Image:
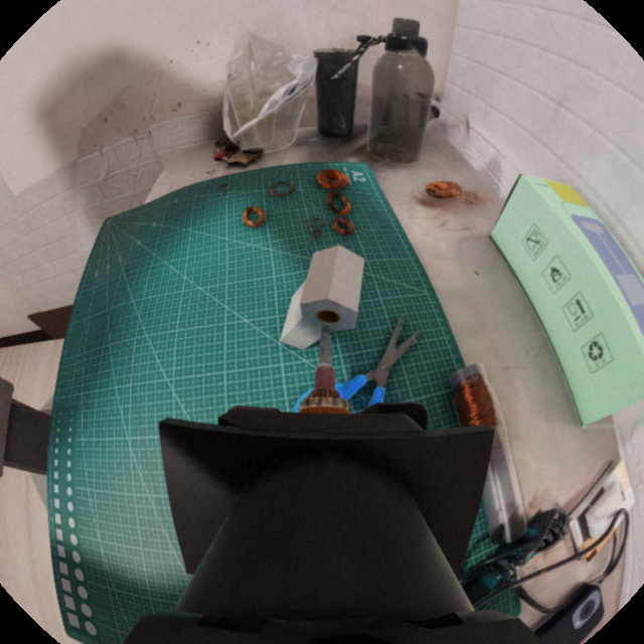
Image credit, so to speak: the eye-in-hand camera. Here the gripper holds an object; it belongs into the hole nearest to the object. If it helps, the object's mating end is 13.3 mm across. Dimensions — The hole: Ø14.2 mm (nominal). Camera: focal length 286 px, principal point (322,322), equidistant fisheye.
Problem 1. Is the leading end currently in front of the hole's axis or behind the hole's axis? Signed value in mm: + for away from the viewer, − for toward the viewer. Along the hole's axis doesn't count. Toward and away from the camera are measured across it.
5.8
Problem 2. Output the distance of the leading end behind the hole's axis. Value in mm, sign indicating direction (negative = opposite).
5.8
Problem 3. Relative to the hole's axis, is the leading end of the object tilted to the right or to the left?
left
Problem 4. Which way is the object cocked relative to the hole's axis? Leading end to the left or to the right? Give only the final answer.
left
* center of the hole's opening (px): (328,316)
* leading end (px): (325,326)
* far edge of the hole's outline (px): (327,321)
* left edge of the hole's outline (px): (318,314)
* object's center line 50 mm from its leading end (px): (324,396)
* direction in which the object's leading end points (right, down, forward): [0.02, -0.87, 0.50]
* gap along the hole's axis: 5.1 mm
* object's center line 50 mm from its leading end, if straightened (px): (311,395)
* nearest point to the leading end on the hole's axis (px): (327,323)
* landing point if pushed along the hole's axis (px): (327,320)
